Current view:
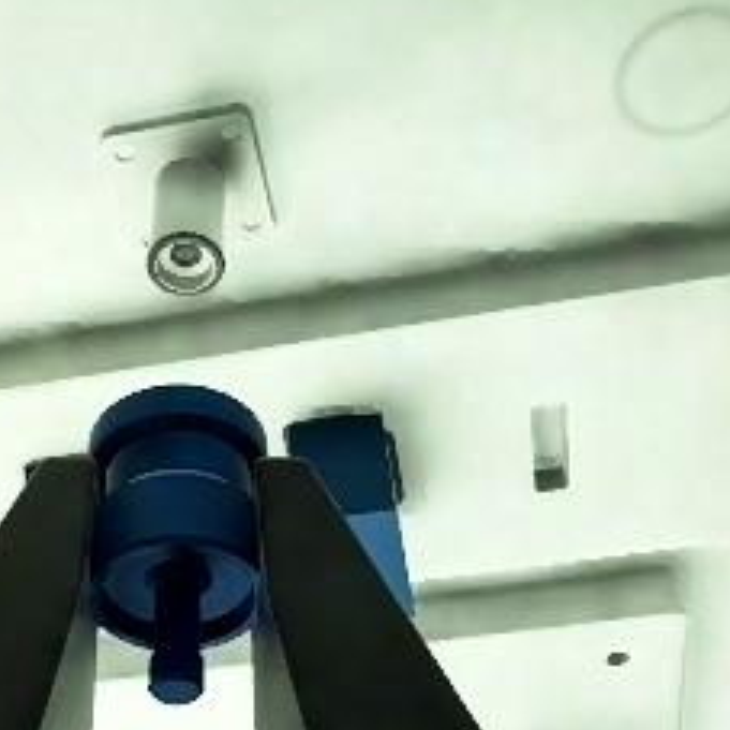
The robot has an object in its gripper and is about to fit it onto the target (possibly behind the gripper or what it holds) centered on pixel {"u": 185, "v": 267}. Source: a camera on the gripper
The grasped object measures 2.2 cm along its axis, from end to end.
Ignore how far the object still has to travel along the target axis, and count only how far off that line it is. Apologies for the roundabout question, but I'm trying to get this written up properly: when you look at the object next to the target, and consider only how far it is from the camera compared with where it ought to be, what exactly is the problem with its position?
It's too close to the camera

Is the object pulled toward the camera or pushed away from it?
pulled

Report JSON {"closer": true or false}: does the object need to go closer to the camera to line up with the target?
{"closer": false}
